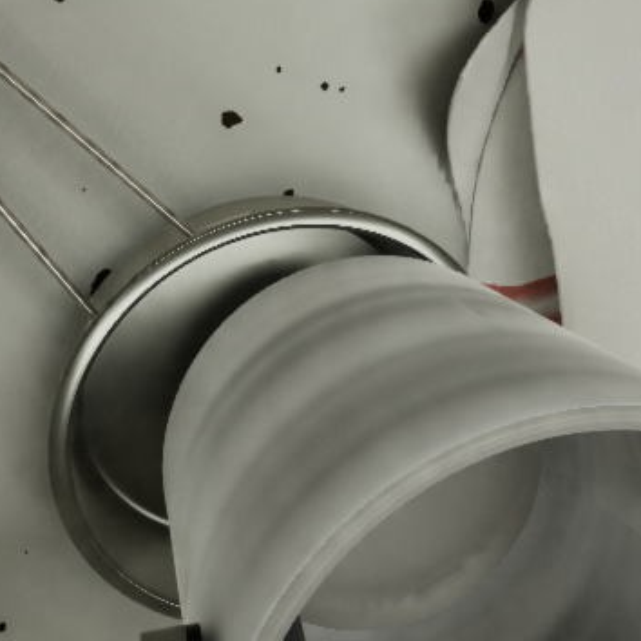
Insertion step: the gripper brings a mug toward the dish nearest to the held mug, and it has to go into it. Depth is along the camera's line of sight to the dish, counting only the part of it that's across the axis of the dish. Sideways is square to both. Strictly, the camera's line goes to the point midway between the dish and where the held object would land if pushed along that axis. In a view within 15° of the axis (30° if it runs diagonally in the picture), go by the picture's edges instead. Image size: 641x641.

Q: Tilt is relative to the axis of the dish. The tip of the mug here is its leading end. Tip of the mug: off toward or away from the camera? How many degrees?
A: Away, 12.5°
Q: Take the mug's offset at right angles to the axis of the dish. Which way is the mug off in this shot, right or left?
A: It's off to the right.
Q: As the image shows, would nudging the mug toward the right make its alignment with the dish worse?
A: Yes
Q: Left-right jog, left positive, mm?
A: 11 mm
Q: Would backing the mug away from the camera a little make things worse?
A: Yes
